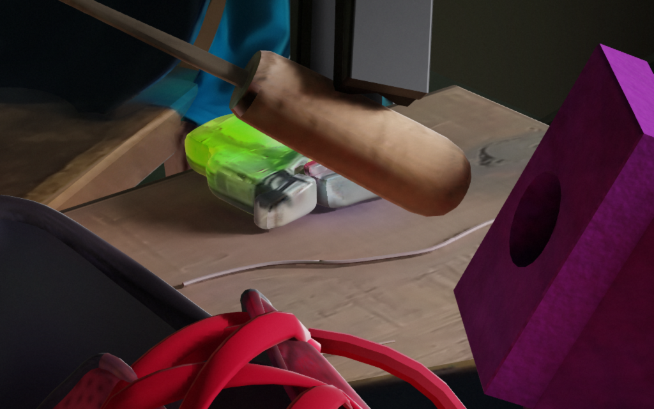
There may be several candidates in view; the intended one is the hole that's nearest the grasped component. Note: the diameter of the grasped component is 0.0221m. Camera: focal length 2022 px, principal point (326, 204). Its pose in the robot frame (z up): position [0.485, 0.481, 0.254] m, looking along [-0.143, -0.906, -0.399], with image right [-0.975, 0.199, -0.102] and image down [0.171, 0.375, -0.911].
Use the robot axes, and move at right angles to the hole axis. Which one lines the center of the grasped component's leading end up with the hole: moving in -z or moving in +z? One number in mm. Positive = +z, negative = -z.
0

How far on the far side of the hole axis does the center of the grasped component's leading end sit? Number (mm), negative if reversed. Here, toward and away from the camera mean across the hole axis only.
0

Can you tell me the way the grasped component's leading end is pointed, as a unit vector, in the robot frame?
[-0.80, 0.11, -0.59]

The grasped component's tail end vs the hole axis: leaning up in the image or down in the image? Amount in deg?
Up, 8°

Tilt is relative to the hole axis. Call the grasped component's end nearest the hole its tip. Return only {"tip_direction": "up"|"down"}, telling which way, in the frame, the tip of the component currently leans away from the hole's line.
{"tip_direction": "down"}

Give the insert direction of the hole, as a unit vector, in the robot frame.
[-0.87, 0.00, -0.49]

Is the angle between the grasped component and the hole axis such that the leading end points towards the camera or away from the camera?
Towards

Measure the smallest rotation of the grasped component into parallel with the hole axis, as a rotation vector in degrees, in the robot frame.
[-3, 7, 5]

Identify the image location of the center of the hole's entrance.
(534, 219)

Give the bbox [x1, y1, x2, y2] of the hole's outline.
[509, 171, 561, 267]

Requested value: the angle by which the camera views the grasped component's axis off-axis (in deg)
72°

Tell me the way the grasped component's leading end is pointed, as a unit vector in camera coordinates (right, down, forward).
[0.86, 0.44, 0.25]

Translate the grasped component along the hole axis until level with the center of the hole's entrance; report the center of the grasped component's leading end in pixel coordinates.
(534, 217)

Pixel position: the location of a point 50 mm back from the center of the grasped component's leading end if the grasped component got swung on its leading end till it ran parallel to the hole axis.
(295, 134)
